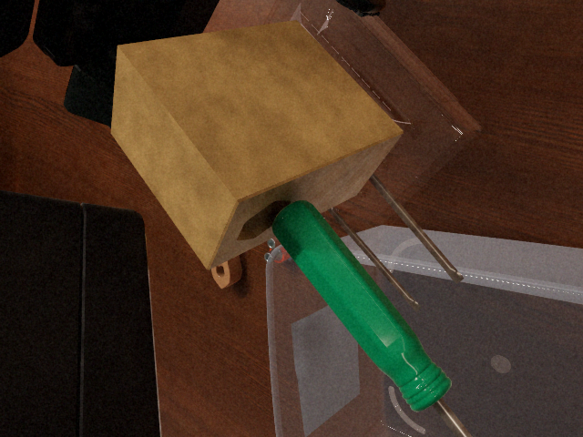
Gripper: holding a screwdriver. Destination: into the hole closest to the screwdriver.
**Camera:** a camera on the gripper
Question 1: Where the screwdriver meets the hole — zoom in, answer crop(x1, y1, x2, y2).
crop(160, 130, 420, 390)
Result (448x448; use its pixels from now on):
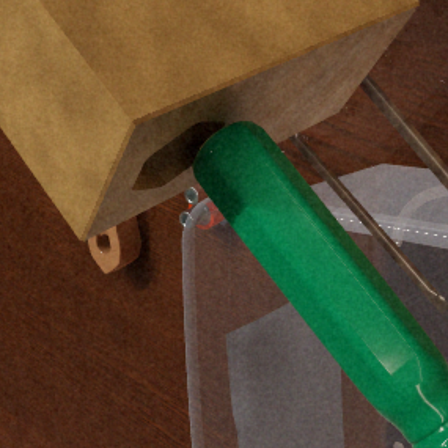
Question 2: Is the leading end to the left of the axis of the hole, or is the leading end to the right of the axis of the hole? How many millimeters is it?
Right, 6 mm
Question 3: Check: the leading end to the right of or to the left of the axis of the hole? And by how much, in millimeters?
Right, 6 mm
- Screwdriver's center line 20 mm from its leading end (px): (306, 251)
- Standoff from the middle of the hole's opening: 1 mm
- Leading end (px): (217, 138)
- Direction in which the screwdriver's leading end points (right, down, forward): [-0.59, -0.75, 0.28]
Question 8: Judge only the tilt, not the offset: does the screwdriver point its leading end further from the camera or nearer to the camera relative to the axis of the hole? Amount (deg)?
Nearer, 0.1 degrees
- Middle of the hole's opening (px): (179, 156)
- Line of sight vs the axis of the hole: 71.7 degrees
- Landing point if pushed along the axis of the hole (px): (211, 130)
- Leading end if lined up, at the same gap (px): (184, 163)
